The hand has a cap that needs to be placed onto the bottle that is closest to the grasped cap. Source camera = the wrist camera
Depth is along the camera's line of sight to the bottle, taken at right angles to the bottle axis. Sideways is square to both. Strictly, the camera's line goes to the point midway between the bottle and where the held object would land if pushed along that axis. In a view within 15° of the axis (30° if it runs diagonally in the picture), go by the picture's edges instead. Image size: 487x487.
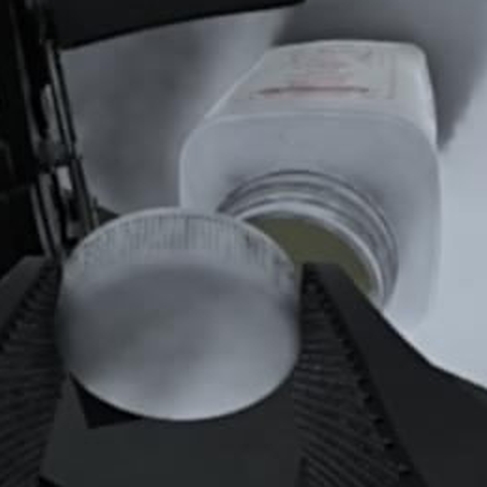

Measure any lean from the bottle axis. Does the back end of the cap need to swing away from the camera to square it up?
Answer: No

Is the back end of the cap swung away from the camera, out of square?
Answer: Yes

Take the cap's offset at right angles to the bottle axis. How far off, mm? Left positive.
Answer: 16.9 mm

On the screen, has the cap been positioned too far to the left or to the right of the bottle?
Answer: It has been positioned too far to the left.

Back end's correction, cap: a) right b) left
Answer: b

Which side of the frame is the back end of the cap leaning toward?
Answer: Right
